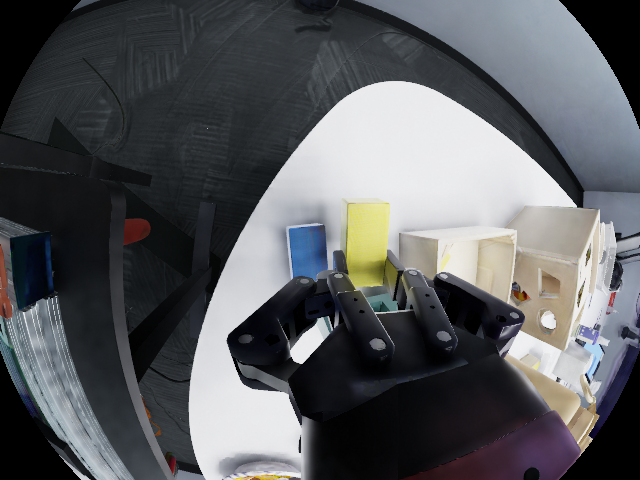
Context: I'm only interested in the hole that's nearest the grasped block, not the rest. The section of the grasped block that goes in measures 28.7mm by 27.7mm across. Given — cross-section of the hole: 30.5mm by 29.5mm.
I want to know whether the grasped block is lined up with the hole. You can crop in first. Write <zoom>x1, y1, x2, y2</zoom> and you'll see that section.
<zoom>280, 180, 460, 360</zoom>
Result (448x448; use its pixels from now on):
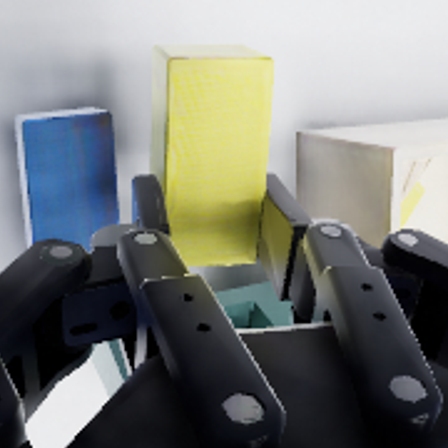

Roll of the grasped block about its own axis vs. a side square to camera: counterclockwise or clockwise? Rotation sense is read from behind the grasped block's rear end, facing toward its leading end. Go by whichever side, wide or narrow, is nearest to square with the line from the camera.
Counterclockwise

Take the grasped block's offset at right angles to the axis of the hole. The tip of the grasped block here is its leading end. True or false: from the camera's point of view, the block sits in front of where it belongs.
False

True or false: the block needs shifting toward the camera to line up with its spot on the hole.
True

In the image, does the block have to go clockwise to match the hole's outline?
No.

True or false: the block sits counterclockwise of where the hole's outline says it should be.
False.

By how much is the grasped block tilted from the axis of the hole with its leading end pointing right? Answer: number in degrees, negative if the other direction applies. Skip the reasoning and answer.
0
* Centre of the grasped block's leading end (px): (200, 245)
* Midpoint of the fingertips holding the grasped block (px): (203, 202)
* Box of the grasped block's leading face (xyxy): [147, 224, 257, 270]
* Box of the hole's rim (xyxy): [173, 300, 293, 372]
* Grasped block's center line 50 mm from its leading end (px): (207, 83)
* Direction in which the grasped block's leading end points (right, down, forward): [0.01, 0.96, 0.30]
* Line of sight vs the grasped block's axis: 63°
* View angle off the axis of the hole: 52°
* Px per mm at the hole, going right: 3.0
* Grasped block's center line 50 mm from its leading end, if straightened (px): (207, 85)
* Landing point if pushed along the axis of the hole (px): (194, 324)
